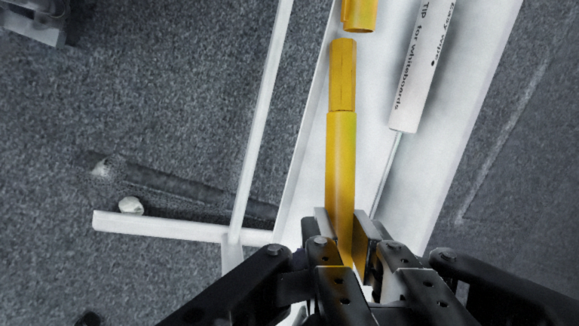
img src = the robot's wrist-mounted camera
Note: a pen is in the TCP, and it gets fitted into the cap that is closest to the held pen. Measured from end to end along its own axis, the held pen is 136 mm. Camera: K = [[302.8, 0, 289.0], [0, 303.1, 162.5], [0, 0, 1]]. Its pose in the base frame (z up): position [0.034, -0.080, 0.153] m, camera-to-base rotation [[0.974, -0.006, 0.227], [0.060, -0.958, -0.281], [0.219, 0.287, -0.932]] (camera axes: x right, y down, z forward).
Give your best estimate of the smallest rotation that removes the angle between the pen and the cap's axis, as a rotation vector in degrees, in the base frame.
[15, 0, 1]
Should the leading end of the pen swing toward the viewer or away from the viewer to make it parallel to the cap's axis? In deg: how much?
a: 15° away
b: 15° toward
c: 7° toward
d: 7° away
b
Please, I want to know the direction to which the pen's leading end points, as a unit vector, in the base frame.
[0.02, 0.96, -0.26]
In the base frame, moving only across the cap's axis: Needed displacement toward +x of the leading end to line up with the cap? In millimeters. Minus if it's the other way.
+6.7
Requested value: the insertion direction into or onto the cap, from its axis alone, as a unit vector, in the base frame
[0.00, 1.00, 0.00]
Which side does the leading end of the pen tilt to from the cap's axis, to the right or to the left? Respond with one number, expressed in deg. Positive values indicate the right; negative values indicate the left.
-5
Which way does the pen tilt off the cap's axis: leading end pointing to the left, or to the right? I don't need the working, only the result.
left
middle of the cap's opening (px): (358, 30)
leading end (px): (343, 42)
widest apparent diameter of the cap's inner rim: 30 px
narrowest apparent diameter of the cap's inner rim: 4 px
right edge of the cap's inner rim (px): (373, 31)
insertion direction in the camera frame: [0.06, -0.96, -0.28]
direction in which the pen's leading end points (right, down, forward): [0.02, -1.00, -0.02]
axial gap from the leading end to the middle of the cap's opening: 6.0 mm
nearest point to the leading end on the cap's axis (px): (357, 43)
